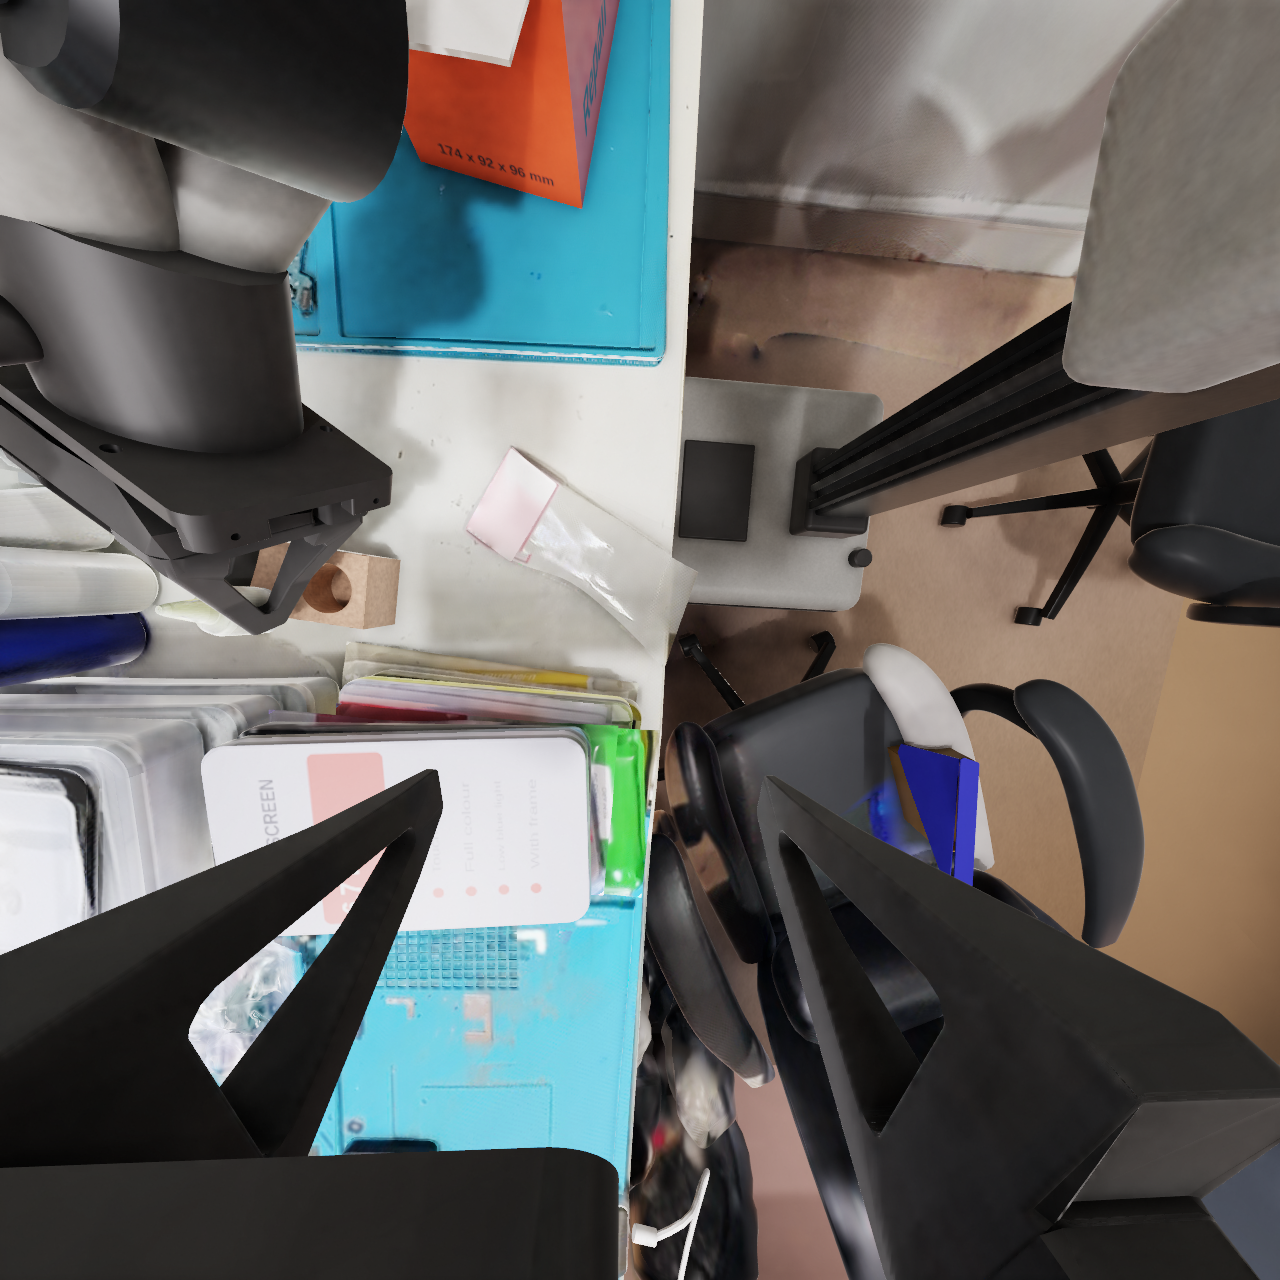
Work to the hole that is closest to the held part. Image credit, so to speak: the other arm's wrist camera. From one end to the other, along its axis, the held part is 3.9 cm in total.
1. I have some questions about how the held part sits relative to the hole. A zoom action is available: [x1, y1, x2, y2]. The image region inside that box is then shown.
[110, 460, 390, 740]
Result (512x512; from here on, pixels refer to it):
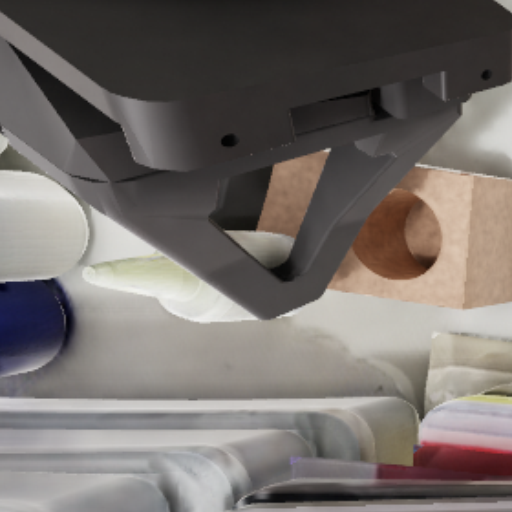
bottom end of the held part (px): [280, 275]
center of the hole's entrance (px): [395, 234]
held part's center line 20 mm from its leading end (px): [193, 276]
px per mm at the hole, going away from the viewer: 3.4
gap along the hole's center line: 25 mm
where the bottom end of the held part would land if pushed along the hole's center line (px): [352, 270]
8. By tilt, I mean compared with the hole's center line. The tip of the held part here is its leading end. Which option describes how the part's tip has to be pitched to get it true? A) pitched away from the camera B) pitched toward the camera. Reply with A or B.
A
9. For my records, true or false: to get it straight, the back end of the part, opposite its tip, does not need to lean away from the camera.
True
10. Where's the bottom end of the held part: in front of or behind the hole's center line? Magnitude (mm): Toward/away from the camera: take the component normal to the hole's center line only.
14 mm behind
